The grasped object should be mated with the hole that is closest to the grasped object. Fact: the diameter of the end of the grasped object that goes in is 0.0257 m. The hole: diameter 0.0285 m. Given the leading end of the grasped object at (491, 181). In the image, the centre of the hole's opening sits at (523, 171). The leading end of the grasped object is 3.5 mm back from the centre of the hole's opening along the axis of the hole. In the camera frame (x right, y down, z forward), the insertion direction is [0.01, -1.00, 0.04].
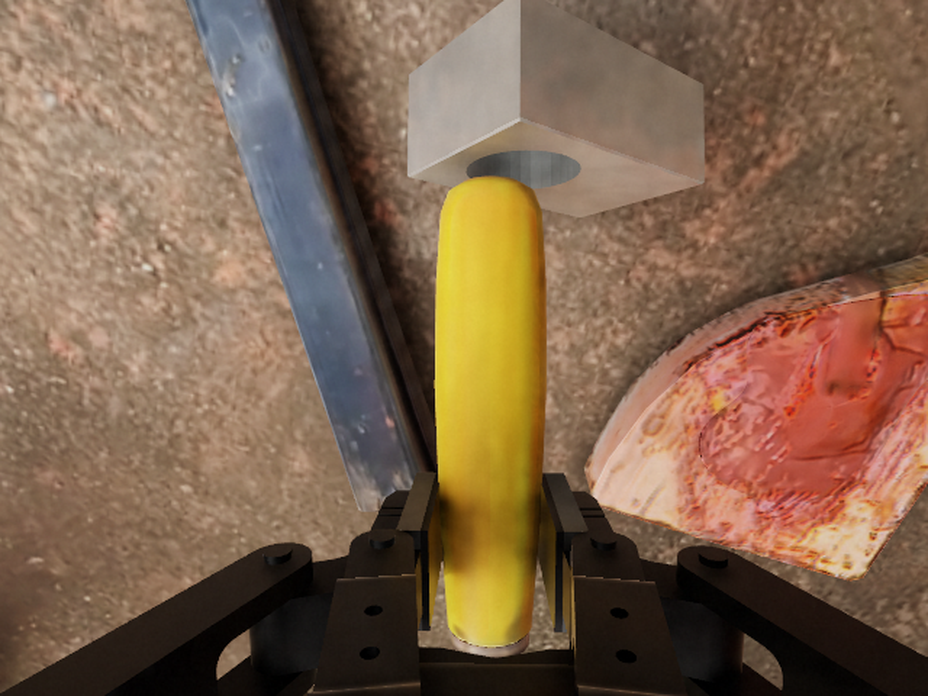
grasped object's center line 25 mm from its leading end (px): (490, 283)
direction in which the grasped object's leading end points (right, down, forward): [0.00, -1.00, -0.05]
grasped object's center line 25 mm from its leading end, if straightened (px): (490, 282)
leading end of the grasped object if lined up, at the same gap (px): (522, 185)
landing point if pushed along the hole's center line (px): (491, 167)
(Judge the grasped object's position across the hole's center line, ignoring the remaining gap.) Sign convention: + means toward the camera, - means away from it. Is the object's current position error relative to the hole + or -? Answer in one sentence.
The error is +.
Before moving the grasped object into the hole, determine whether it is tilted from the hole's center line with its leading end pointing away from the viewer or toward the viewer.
toward
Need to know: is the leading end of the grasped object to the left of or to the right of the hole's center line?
left
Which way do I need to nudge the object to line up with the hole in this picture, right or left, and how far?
Right, 7.8 mm
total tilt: 5 degrees
